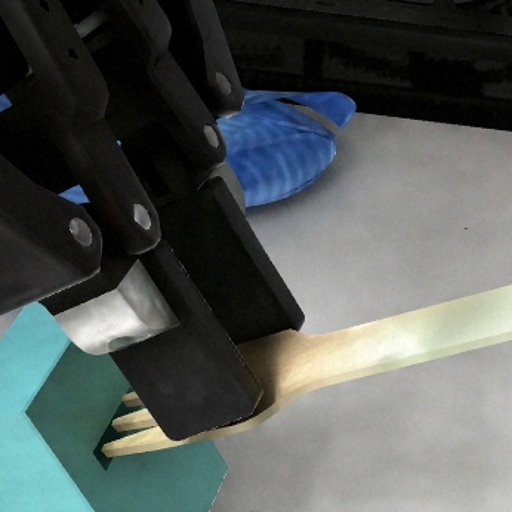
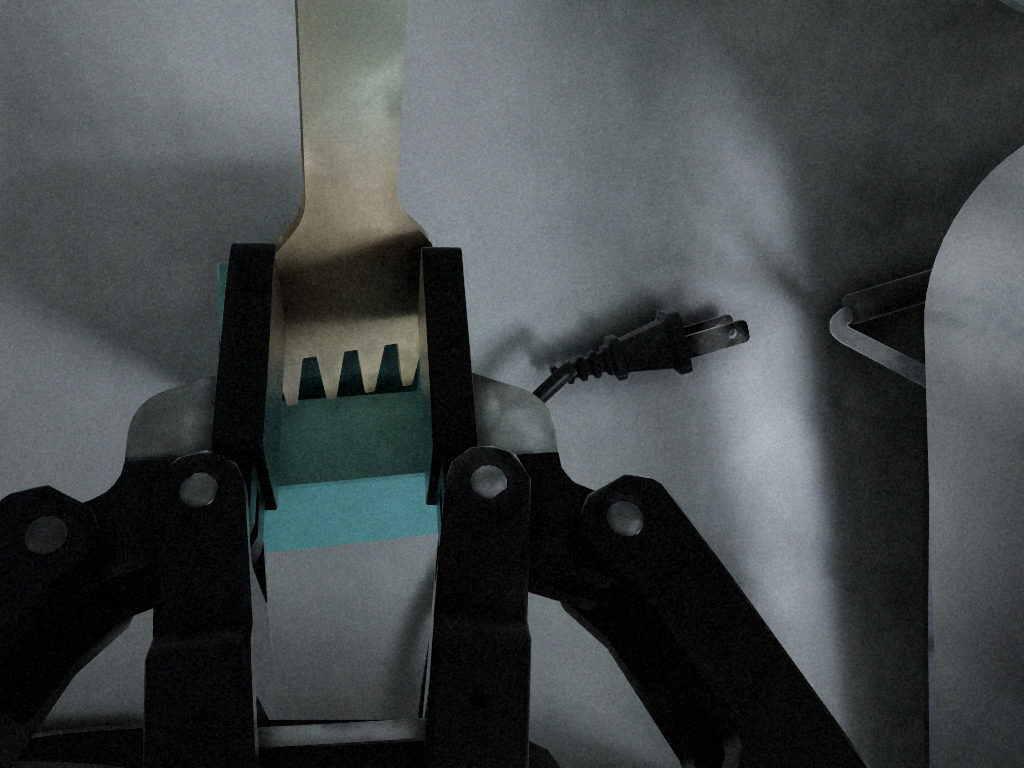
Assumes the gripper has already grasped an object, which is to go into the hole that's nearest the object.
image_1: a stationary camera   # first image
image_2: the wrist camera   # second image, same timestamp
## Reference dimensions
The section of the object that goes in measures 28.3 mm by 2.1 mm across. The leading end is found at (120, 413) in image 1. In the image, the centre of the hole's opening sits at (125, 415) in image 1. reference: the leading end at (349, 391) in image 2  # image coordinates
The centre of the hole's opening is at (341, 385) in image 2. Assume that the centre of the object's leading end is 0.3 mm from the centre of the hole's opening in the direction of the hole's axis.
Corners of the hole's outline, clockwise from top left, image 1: (143, 362), (155, 381), (105, 471), (92, 452)
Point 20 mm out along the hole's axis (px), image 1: (201, 398)
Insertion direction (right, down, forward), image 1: [-0.91, 0.18, 0.37]
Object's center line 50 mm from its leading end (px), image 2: (350, 200)
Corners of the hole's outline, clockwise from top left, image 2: (258, 380), (418, 369), (422, 390), (259, 403)
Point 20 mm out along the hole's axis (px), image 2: (340, 316)
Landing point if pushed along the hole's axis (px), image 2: (349, 392)
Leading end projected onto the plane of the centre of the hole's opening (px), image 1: (119, 413)

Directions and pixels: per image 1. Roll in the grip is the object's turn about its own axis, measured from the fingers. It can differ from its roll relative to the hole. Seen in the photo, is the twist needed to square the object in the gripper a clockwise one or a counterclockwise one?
It's a clockwise twist.

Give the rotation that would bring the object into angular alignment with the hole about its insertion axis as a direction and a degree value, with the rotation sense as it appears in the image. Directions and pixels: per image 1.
clockwise 7 deg

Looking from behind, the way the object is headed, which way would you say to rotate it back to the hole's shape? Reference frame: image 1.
Clockwise.

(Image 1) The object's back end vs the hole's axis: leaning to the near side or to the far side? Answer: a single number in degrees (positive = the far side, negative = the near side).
-1

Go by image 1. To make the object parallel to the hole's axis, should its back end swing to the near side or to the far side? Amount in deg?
Far side, 1°

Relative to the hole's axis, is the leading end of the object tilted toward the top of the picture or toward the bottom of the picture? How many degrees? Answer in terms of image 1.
Down, 2°

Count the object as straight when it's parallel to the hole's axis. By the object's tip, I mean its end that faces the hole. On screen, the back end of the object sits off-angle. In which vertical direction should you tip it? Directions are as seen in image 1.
Down

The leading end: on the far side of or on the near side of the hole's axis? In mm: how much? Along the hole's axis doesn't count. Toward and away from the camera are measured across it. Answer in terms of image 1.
Near side, 2.2 mm

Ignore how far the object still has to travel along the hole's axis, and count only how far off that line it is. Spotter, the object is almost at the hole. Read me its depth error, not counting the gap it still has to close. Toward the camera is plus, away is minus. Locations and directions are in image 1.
+2.2 mm

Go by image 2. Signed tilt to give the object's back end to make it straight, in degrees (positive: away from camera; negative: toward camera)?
+2°
